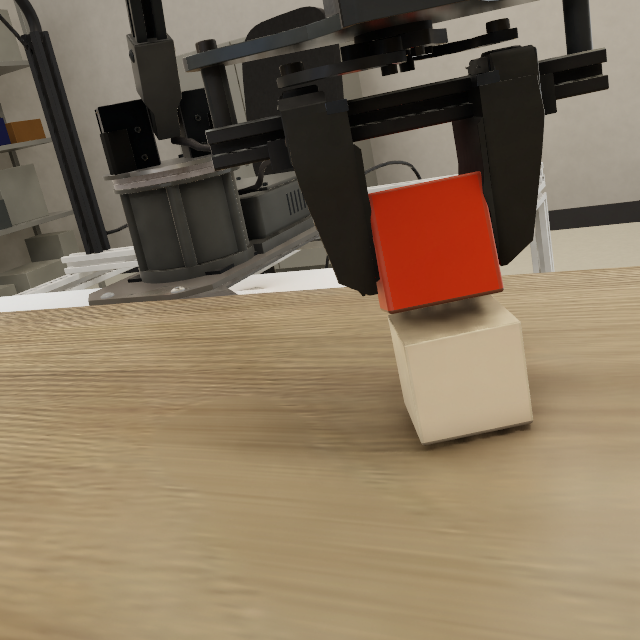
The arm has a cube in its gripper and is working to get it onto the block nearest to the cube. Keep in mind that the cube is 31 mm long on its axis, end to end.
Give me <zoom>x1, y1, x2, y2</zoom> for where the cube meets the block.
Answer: <zoom>370, 130, 640, 400</zoom>
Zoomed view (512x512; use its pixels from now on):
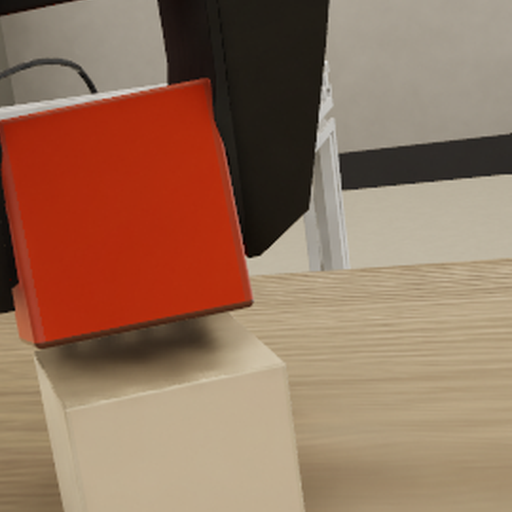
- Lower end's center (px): (130, 326)
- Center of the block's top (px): (150, 355)
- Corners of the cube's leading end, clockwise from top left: (20, 343), (211, 305), (258, 306), (36, 350)
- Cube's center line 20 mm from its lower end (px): (103, 187)
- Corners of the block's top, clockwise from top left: (31, 349), (227, 309), (288, 361), (62, 408)
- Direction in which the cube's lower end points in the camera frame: [0.20, 0.98, 0.04]
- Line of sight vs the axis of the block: 72 degrees
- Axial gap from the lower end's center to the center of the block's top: 4.8 mm
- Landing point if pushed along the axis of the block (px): (135, 357)
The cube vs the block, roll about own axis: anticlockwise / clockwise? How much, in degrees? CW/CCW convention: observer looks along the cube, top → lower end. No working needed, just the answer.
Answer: 1 degree clockwise
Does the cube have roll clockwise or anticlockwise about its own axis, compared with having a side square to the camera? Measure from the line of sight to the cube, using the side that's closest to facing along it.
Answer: Anticlockwise
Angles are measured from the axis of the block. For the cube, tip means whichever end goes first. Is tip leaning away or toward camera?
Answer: toward
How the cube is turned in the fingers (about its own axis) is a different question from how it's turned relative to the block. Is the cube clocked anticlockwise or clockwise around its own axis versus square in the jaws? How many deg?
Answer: 0 degrees
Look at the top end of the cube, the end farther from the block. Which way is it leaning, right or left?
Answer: Left
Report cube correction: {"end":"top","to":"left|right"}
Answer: {"end":"top","to":"right"}
